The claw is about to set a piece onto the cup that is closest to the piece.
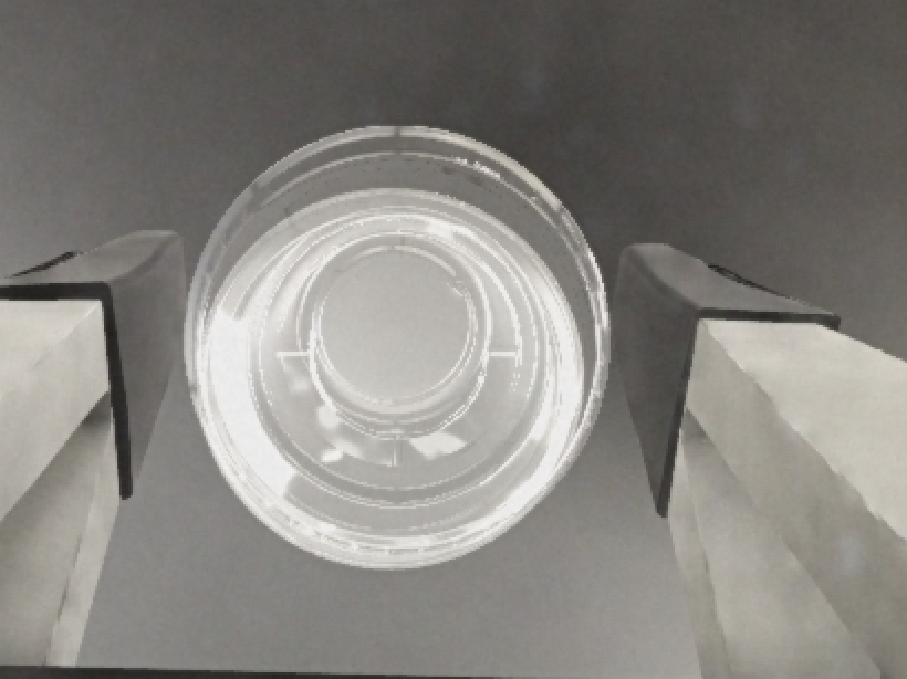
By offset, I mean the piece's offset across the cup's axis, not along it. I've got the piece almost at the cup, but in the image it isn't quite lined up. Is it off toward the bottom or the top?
top
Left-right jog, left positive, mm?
0.9 mm
